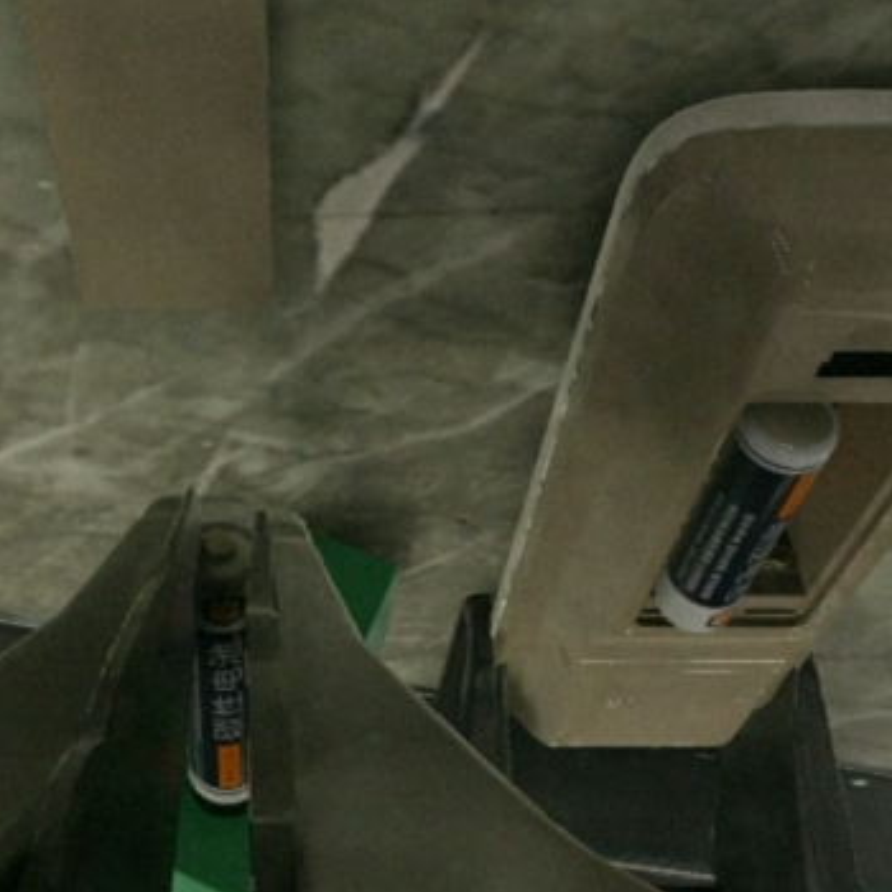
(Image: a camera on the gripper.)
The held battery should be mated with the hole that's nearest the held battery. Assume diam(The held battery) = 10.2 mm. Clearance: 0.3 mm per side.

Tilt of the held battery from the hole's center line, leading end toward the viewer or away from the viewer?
Toward

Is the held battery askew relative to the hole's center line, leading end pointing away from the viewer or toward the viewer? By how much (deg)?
Toward, 12°

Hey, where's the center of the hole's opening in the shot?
(228, 776)

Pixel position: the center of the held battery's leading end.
(228, 770)

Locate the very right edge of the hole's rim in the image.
(269, 773)

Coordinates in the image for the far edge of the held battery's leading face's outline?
(226, 736)

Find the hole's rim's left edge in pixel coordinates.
(187, 778)

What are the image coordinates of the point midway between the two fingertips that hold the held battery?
(219, 482)

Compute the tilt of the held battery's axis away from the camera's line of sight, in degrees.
32°

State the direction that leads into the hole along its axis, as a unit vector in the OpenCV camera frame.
[-0.02, 0.64, 0.77]

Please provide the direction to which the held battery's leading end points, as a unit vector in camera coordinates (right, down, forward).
[-0.01, 0.79, 0.62]

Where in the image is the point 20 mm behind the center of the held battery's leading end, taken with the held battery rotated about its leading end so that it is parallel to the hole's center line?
(225, 709)

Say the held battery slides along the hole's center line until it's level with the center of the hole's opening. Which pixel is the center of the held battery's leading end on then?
(228, 779)
